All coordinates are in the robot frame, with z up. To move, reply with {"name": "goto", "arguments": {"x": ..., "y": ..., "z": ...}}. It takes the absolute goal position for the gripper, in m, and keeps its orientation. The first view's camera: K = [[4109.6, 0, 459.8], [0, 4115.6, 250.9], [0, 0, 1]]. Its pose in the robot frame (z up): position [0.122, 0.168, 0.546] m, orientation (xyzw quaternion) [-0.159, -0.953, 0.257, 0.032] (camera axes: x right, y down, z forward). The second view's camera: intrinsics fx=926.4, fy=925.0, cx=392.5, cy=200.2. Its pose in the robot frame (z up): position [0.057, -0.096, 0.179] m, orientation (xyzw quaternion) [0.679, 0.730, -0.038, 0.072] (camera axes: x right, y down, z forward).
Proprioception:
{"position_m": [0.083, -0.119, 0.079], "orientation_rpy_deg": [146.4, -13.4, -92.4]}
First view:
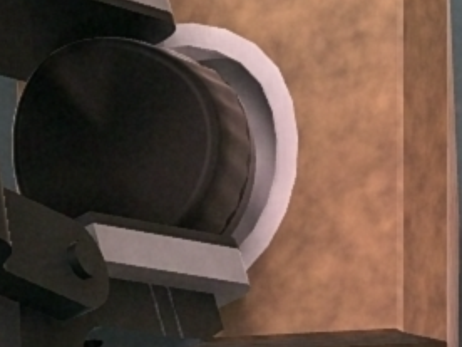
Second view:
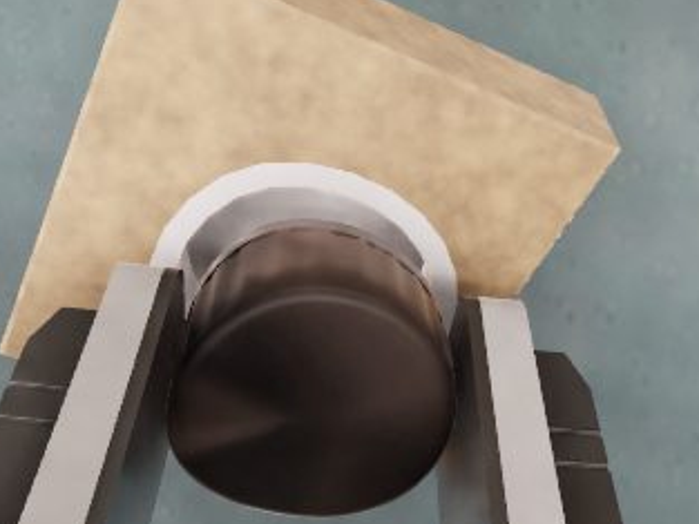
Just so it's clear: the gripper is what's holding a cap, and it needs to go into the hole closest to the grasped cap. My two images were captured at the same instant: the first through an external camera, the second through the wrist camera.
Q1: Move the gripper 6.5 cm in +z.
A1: {"name": "goto", "arguments": {"x": 0.083, "y": -0.119, "z": 0.144}}

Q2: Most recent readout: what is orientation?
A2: [146.4, -13.4, -92.4]

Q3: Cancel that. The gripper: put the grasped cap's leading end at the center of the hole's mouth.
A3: {"name": "goto", "arguments": {"x": 0.079, "y": -0.122, "z": 0.075}}
